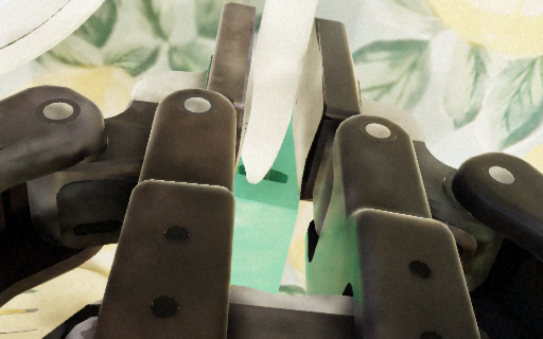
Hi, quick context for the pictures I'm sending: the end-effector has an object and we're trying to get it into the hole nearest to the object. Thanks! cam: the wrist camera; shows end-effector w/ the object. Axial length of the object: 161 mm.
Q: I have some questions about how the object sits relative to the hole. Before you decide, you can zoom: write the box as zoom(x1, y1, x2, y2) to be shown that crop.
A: zoom(150, 0, 420, 270)
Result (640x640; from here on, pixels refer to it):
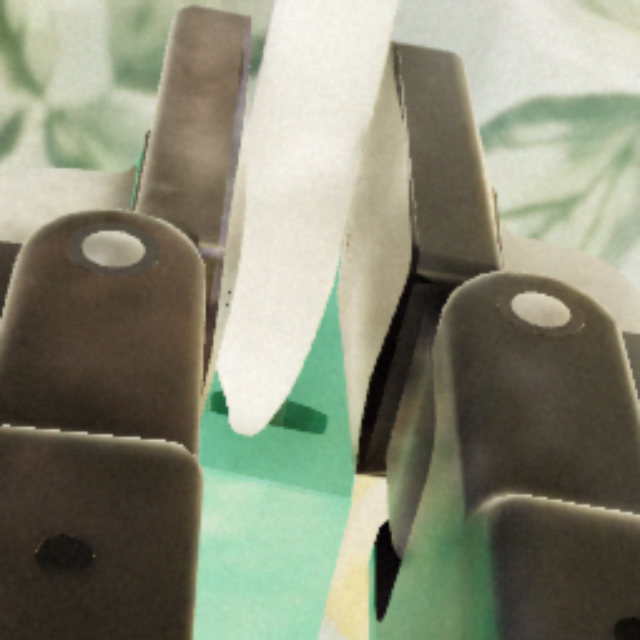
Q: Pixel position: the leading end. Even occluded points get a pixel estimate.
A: (246, 426)
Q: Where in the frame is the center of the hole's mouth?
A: (269, 409)
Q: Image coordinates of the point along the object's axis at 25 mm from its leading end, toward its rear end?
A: (277, 263)
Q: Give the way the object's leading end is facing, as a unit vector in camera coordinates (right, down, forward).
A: [-0.15, 0.68, 0.72]
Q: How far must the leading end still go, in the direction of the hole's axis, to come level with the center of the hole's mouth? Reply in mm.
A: 3 mm
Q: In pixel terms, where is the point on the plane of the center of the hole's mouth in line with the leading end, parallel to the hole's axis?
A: (242, 446)
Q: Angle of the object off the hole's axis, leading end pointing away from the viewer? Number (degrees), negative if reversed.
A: 8
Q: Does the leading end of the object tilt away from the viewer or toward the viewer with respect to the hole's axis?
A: Away
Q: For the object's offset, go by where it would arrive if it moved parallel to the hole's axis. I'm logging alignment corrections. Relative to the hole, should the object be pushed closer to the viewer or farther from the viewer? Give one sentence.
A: It should be pushed farther from the viewer.
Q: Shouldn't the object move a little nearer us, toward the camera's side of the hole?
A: No
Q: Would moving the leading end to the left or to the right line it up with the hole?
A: Right
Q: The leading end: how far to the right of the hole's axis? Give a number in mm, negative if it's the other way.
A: -2
